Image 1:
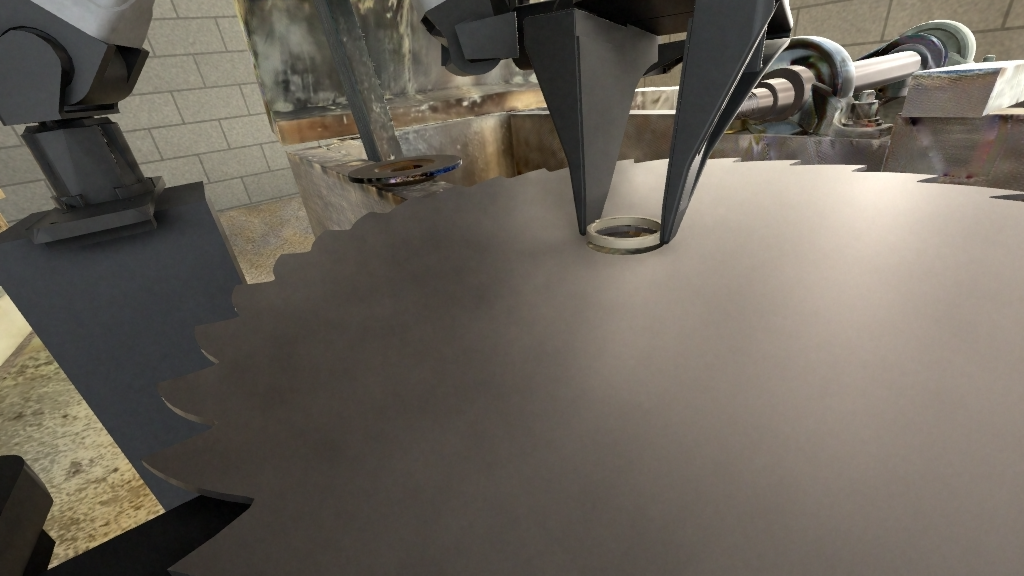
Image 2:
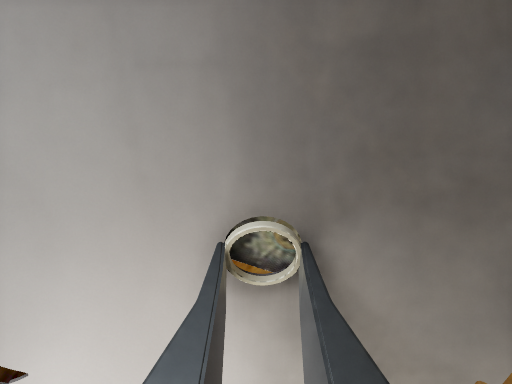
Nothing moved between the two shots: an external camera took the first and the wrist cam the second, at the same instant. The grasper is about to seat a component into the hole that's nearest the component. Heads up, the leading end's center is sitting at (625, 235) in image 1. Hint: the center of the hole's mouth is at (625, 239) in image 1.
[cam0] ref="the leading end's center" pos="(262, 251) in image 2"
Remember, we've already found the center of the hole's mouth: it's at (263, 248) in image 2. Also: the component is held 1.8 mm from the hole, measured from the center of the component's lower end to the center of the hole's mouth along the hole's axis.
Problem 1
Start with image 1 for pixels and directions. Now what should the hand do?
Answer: It's lined up and straight, so push it straight in.
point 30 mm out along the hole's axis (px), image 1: (625, 161)
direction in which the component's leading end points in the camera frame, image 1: [0.09, 0.90, 0.42]
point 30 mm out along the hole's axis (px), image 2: (264, 307)
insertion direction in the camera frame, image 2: [0.00, -0.52, 0.86]
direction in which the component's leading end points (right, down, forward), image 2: [0.00, -0.55, 0.84]
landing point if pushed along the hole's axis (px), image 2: (262, 248)
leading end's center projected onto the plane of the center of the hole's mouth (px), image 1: (625, 239)
